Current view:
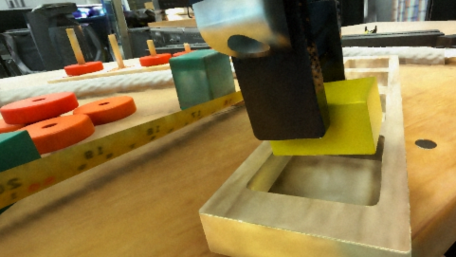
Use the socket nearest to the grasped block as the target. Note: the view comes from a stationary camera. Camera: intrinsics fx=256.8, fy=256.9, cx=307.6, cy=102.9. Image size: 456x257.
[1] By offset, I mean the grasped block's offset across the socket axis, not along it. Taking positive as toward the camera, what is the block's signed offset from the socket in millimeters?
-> -4.7 mm
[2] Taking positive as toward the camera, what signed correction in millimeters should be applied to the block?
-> +4.7 mm
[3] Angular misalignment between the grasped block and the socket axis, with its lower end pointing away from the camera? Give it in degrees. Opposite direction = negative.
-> -4
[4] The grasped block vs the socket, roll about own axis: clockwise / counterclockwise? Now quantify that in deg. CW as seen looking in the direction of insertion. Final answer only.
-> Clockwise, 1 deg
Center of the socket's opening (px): (323, 158)
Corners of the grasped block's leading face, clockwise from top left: (303, 122), (383, 117), (376, 155), (273, 156)
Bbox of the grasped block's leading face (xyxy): [273, 117, 383, 156]
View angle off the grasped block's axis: 66 deg
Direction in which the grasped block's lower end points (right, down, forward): [0.20, 0.94, 0.27]
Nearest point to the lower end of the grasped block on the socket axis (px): (322, 142)
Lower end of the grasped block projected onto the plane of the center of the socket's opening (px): (333, 150)
